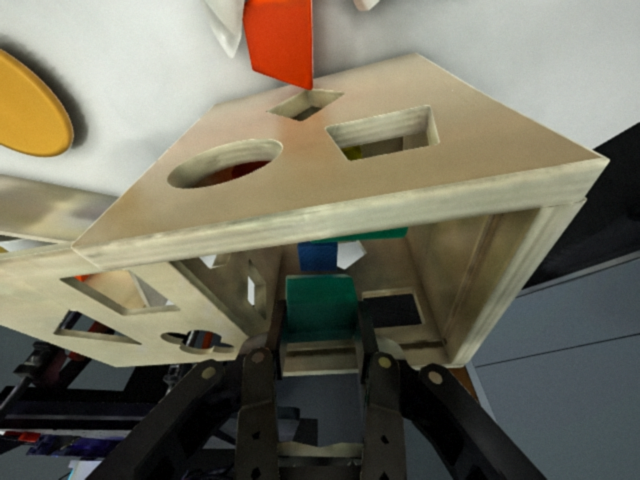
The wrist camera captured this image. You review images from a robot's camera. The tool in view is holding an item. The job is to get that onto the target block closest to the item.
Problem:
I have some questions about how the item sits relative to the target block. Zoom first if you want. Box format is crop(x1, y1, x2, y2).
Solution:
crop(240, 230, 400, 390)
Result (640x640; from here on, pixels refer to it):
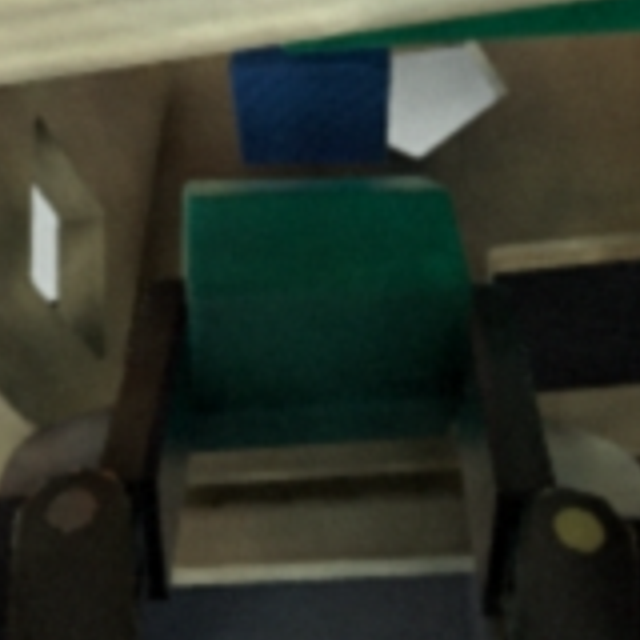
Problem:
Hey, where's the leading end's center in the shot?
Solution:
(301, 204)
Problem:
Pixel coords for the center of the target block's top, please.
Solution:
(312, 120)
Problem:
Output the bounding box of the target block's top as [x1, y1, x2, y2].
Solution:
[226, 66, 392, 167]
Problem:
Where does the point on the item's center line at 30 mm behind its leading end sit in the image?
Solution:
(320, 374)
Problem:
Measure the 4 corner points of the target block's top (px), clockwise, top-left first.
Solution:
(226, 68), (392, 66), (388, 166), (241, 167)
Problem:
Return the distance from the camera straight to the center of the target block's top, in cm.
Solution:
17.7 cm
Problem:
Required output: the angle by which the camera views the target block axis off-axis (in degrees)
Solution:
50.9°
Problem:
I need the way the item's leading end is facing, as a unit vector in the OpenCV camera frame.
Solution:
[-0.11, -0.73, 0.68]
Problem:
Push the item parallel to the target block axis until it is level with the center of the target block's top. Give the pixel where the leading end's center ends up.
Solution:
(303, 111)
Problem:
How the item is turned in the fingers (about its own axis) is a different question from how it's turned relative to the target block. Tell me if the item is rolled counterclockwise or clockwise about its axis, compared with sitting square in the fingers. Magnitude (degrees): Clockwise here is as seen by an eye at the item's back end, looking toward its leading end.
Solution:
Clockwise, 6.7°
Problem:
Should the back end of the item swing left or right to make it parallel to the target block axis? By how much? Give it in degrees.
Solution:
Left, 6.8°
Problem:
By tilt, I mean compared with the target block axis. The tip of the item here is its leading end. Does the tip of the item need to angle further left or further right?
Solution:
Further right
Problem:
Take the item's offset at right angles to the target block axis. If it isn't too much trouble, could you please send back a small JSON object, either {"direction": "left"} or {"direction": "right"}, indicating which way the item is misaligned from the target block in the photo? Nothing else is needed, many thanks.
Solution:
{"direction": "left"}
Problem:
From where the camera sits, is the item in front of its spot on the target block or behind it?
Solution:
in front
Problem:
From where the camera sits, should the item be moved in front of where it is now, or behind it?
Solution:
behind
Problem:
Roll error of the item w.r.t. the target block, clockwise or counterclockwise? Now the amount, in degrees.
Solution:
Clockwise, 8.5°
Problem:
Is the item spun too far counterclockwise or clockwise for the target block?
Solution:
Clockwise
